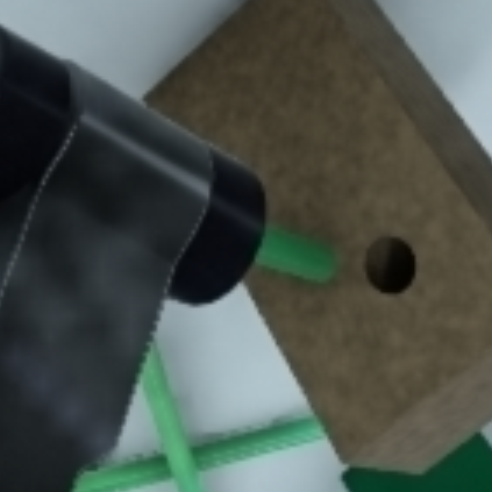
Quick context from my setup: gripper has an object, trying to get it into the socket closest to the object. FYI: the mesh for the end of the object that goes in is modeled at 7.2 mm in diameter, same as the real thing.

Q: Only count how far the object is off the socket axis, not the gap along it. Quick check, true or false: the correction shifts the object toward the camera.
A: True

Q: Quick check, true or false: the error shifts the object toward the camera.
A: False

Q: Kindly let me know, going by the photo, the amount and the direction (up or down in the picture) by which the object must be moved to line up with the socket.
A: Up, 3.2 mm

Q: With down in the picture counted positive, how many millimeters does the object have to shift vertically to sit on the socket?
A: -3.2 mm
